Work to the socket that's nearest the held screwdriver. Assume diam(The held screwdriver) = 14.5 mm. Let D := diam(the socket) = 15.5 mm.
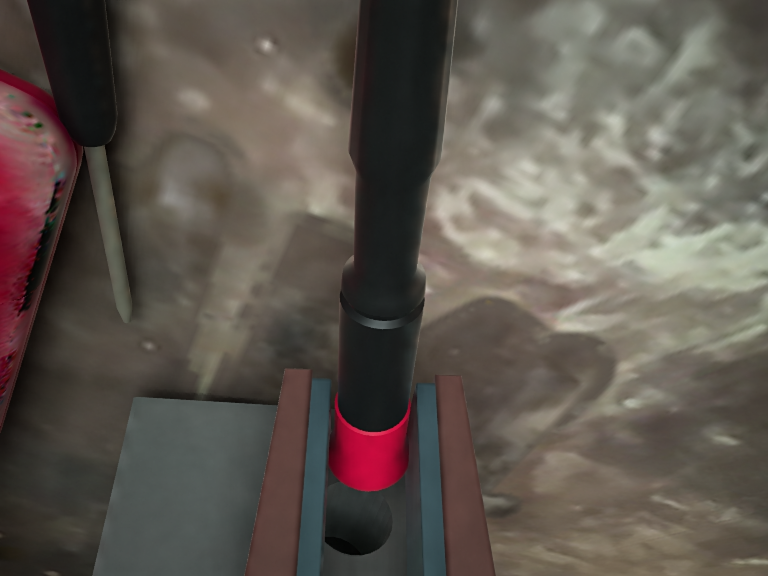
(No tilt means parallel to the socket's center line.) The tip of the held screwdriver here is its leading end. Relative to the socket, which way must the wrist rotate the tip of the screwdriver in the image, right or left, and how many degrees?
Left, 8 degrees

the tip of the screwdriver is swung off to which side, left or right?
right

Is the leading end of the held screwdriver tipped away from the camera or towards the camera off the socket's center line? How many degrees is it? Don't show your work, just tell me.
8 degrees away

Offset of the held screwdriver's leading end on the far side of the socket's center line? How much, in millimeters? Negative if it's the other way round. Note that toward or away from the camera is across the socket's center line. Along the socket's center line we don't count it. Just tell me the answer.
-0.5

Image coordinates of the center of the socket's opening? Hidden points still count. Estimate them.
(353, 516)

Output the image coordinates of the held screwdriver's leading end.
(368, 455)

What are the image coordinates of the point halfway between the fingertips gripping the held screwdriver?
(370, 418)

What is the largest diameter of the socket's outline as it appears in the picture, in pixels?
81

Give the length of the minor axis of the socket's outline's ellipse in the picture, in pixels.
72

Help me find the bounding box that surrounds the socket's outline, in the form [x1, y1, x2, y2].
[313, 480, 392, 555]

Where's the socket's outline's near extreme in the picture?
(339, 552)

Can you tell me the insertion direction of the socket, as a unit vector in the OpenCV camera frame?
[-0.24, 0.75, 0.61]

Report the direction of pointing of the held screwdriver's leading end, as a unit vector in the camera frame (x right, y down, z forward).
[-0.06, 0.71, 0.70]

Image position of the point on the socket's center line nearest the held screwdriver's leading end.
(377, 456)

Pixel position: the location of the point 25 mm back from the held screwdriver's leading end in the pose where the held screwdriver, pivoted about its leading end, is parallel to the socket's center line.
(406, 355)

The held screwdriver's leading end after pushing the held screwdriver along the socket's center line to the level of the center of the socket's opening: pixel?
(345, 515)
